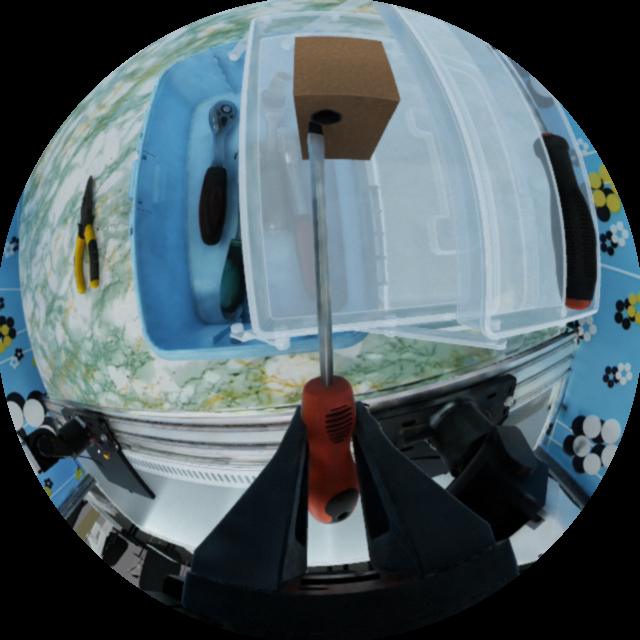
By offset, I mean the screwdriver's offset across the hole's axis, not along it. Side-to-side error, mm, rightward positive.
-5 mm
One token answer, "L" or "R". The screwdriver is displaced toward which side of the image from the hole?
L
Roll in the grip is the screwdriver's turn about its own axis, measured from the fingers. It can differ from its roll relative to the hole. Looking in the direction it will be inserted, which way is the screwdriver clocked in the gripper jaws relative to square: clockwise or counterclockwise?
Clockwise
